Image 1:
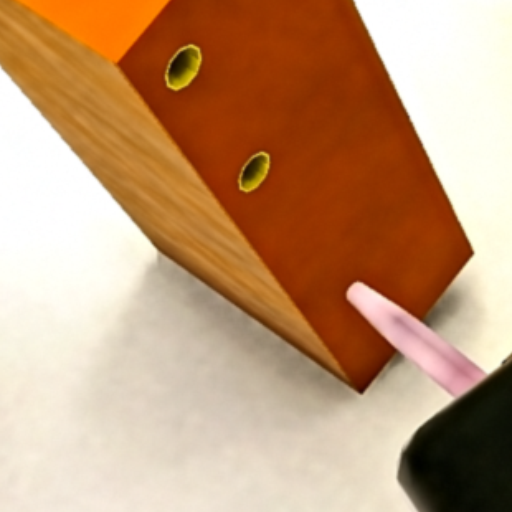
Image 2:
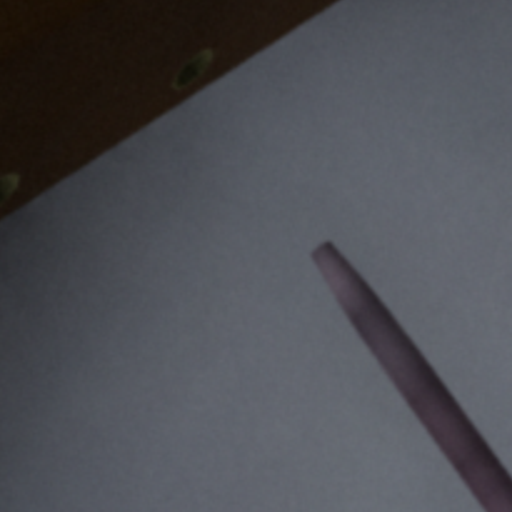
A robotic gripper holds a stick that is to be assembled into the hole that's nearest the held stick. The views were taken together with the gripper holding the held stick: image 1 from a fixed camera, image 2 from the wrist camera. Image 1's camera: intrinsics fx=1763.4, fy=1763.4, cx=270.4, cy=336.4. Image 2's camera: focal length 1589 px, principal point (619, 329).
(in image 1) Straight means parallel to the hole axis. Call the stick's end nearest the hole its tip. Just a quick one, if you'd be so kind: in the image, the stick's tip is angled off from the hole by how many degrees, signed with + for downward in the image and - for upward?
-4°
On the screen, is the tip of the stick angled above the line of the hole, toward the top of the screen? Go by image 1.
Yes
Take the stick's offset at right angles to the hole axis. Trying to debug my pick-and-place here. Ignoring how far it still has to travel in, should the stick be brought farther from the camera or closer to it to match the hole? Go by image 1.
Farther
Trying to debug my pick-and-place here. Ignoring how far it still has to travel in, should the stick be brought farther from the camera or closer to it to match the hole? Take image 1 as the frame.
Farther
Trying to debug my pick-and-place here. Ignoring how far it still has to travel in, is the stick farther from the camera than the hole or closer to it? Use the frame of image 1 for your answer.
Closer
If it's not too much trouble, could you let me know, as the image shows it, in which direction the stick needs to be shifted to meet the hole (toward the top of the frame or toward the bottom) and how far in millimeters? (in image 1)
Toward the top of the frame, 5 mm
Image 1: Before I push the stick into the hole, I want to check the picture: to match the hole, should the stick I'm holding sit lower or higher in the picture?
higher
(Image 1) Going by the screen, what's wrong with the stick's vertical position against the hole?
It's low
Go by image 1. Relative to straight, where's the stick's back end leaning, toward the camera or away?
It's leaning toward the camera.
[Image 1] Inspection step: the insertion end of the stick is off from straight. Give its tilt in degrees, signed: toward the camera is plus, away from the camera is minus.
-9°
